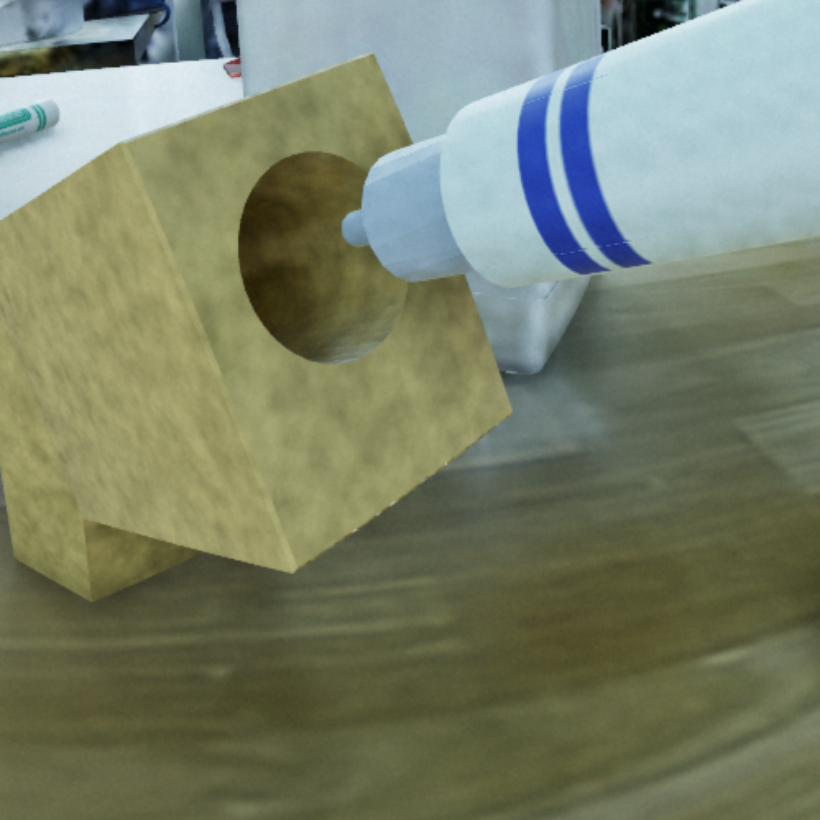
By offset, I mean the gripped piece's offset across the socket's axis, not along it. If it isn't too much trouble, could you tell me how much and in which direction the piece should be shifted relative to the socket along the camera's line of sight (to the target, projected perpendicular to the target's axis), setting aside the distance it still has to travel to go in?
1.1 mm toward the camera
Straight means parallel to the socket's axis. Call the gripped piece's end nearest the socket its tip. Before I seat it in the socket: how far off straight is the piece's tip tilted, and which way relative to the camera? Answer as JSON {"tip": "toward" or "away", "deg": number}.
{"tip": "toward", "deg": 3}
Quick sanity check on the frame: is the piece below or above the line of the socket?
Above
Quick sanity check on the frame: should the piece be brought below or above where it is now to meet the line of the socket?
Below
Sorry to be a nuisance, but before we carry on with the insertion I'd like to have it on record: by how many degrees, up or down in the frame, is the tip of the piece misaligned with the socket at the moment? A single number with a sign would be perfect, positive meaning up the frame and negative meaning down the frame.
+2°
